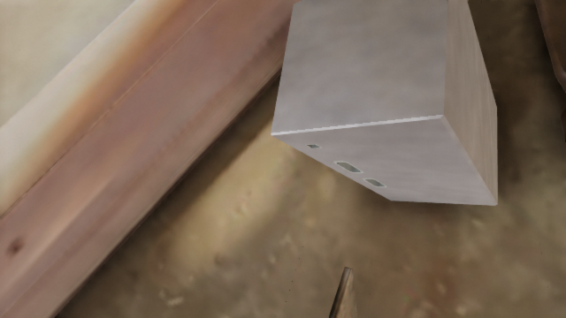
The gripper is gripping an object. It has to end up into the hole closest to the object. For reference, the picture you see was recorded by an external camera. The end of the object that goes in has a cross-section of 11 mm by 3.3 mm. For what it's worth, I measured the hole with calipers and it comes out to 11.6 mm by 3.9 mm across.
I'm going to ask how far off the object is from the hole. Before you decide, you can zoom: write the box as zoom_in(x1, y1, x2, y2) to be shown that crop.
zoom_in(230, 68, 480, 318)
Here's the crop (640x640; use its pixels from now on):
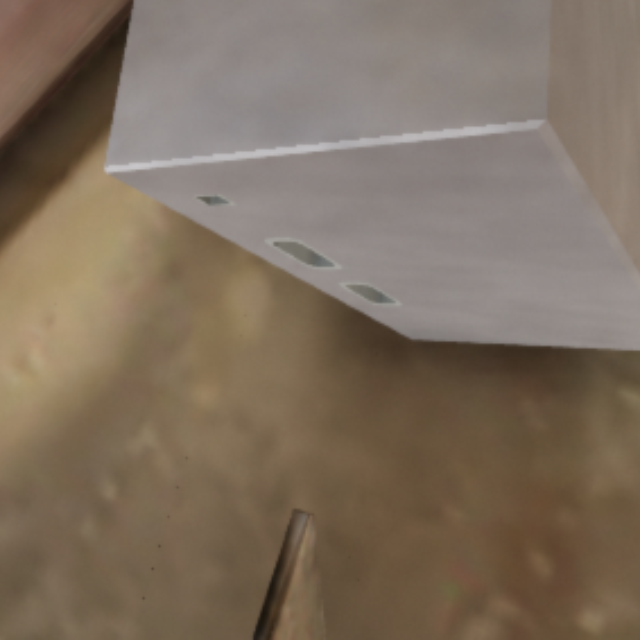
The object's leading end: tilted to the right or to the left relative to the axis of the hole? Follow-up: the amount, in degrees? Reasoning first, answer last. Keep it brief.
Leading end at (303, 511)
10 mm back along its center line: (292, 606)
If it were straight, that would be at (293, 608)
The difference has a component of 1.2 px to the left
At about 9.59 px/mm, that's 1.2 / 9.59 = 0.1 mm
Its tail end leans asin(0.1 / 10) = 1° that way, so its leading end points to the right
Final answer: right, 1°
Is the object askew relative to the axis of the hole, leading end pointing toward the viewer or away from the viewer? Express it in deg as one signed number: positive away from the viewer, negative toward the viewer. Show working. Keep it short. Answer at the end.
Leading end at (303, 511)
10 mm back along its center line: (292, 606)
If it were straight, that would be at (293, 608)
The difference has a component of 0.9 px away from the viewer
At about 1.44 px/mm, that's 0.9 / 1.44 = 0.6 mm
Its tail end leans asin(0.6 / 10) = 3° that way, so its leading end points toward the viewer
Final answer: -3
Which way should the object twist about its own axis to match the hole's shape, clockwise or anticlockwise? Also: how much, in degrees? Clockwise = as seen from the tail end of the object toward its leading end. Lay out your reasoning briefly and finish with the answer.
Across its leading end, its midline runs from (294, 508) to (312, 513)
Matched to the hole, that would run from (293, 508) to (314, 513)
So it's rolled about 11° anticlockwise
Final answer: clockwise, 11°
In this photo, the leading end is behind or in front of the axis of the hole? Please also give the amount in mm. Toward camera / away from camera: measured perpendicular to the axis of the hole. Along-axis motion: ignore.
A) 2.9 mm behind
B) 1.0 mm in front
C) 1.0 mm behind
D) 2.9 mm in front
D
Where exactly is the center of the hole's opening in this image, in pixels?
(304, 254)
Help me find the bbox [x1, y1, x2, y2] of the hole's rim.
[272, 241, 334, 266]
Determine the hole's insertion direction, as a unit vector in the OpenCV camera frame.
[0.16, -0.96, 0.25]
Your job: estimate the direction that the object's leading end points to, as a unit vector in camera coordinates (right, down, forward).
[0.16, -0.97, 0.18]
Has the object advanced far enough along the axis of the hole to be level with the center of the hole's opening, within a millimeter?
no
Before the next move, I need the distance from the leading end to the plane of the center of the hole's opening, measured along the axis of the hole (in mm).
29.8 mm
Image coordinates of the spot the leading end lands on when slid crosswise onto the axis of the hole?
(276, 505)
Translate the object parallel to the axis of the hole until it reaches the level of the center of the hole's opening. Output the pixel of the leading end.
(330, 251)
